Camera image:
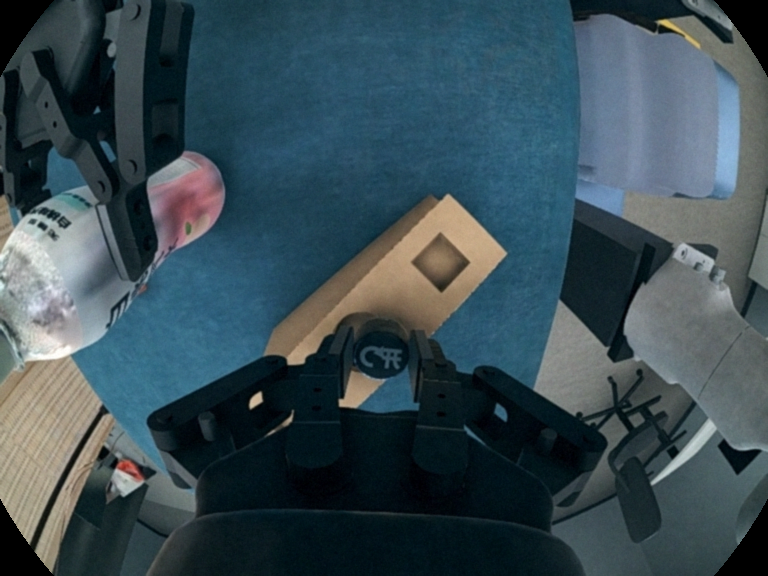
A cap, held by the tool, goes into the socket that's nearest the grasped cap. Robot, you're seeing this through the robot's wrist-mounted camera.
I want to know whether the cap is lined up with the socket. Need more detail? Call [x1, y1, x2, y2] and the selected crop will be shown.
[300, 260, 480, 440]
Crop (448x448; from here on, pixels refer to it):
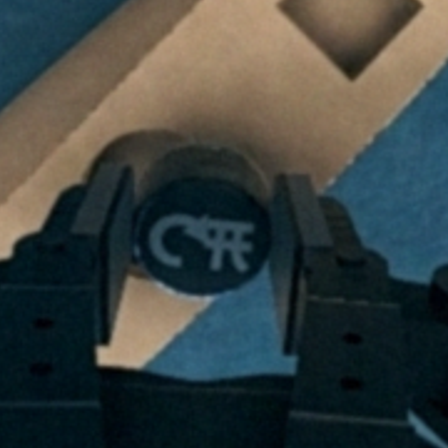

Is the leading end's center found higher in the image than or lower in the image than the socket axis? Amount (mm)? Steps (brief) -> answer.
Leading end at [202, 202], socket at [153, 205]
Gap along the axis ≈ 5.1 mm
Pushed straight in, it lands at [202, 198]
Its miss has a component of 7.4 px toward the top of the picture
Scale that way ≈ 4.2 px/mm
Offset = 7.4 / 4.2 = 1.8 mm
=> 1.8 mm higher

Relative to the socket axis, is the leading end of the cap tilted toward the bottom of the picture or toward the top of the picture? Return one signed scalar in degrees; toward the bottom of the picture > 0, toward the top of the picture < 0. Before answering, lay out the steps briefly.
Leading end at [202, 202]
10 mm back along its center line: [201, 222]
If it were straight, that would be at [202, 209]
The difference has a component of 13.3 px toward the bottom of the picture
At about 4.57 px/mm, that's 13.3 / 4.57 = 2.9 mm
Its tail end leans asin(2.9 / 10) = 17° that way, so its leading end points toward the top of the picture
=> -17

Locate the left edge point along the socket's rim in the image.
[77, 204]
